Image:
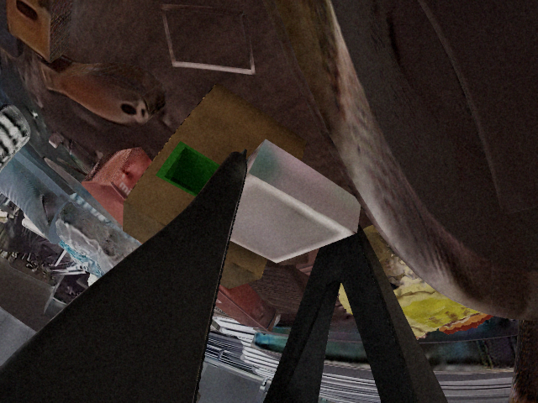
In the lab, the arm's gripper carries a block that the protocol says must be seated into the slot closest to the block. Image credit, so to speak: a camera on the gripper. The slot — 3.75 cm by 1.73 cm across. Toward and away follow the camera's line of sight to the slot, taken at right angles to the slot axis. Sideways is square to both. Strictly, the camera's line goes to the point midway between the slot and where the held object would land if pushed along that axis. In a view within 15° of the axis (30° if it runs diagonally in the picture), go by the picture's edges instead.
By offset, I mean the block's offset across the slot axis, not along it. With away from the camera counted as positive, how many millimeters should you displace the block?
5.8 mm

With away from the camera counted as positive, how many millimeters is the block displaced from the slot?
-5.8 mm

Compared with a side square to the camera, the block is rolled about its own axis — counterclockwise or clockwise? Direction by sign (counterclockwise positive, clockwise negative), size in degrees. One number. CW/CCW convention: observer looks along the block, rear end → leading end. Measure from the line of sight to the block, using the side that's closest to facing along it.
30

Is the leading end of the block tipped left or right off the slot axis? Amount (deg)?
2 deg left

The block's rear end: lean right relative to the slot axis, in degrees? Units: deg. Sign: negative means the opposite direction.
2

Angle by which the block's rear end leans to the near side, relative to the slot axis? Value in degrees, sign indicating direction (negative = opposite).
1

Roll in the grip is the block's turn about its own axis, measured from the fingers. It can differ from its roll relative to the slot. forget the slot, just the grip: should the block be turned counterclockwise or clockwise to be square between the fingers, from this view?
counterclockwise

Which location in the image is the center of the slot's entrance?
[214, 184]

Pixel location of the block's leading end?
[244, 231]

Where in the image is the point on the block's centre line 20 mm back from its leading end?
[269, 215]

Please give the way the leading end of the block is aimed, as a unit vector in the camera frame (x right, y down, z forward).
[-0.49, 0.36, 0.79]

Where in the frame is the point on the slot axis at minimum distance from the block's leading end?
[214, 184]

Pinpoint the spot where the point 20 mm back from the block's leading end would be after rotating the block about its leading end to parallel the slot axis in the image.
[268, 213]

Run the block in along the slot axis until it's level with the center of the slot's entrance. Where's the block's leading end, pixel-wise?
[244, 231]
